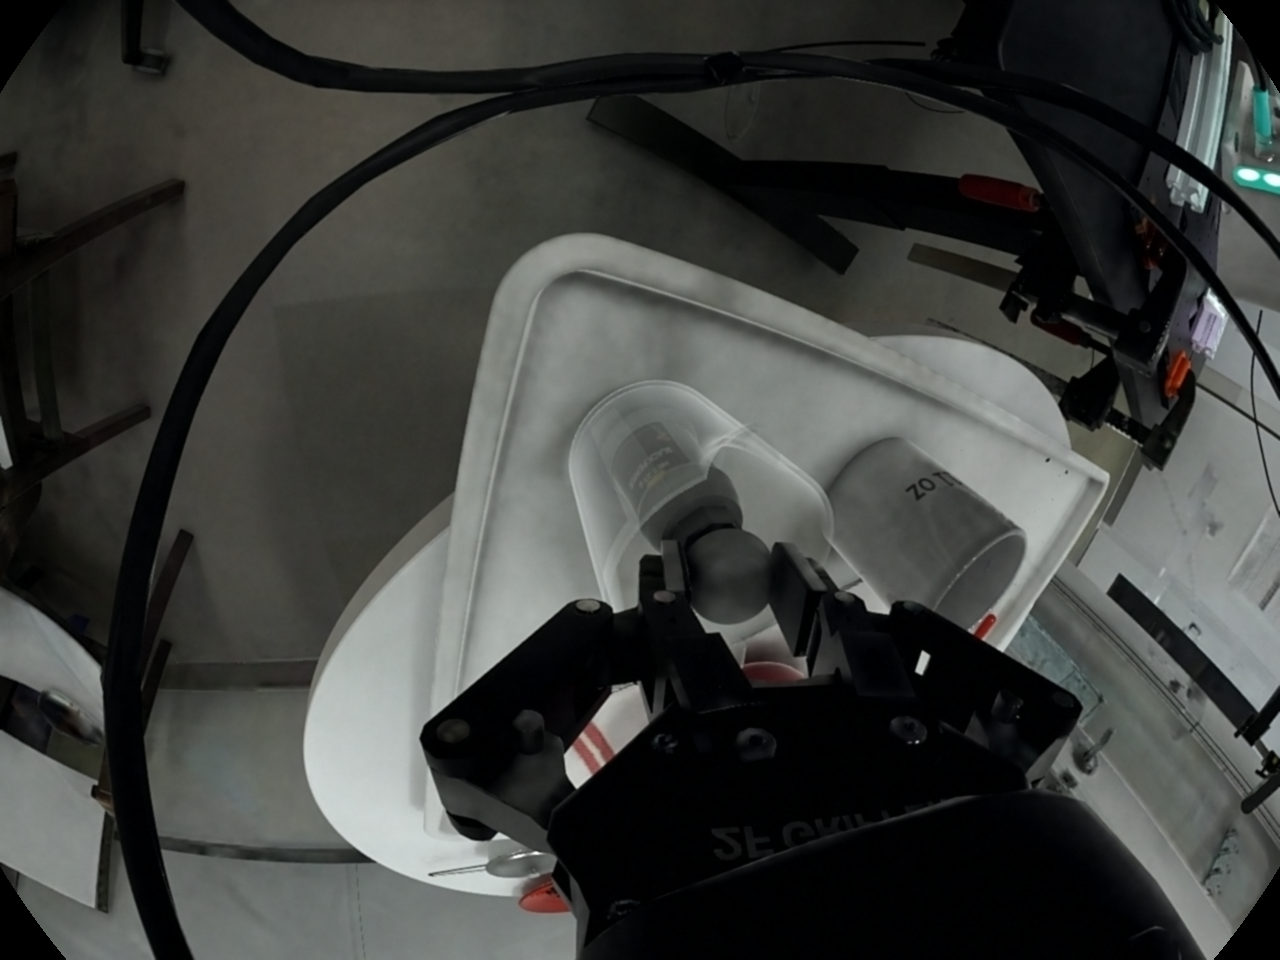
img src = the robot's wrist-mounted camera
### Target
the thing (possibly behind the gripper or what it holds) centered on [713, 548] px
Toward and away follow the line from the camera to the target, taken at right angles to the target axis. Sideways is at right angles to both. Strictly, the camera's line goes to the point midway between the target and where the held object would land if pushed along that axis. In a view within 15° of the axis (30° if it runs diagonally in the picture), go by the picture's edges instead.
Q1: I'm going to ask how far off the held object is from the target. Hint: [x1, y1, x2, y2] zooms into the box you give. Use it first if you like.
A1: [650, 470, 820, 640]
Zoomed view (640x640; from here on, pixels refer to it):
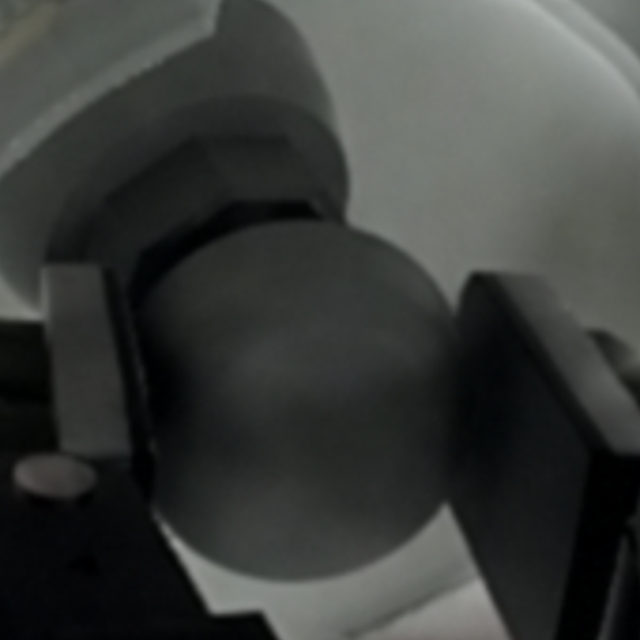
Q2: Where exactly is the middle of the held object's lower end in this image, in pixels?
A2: (289, 386)
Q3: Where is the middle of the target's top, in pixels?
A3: (239, 294)
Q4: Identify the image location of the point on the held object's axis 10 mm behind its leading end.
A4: (309, 439)
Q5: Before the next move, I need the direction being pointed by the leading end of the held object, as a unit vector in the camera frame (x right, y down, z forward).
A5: [0.00, -0.27, 0.96]
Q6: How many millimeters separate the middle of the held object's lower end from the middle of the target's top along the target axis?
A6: 10.5 mm
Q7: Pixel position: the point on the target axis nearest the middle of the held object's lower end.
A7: (289, 368)
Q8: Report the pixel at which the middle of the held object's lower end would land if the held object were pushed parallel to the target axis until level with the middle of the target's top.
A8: (240, 312)
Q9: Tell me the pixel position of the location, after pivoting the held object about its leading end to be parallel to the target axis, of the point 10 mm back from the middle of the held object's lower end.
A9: (340, 463)
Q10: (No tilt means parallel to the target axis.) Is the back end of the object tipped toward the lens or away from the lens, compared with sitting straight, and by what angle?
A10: Toward the lens, 24°
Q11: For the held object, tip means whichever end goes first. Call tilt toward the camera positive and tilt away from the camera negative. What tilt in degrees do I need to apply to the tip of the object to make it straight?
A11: +24°
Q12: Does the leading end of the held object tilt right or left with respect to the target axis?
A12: Right
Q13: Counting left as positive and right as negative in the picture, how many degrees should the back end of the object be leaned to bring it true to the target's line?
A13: -6°
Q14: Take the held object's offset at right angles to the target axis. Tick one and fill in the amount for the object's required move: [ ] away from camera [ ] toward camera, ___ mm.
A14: Toward camera, 2.2 mm
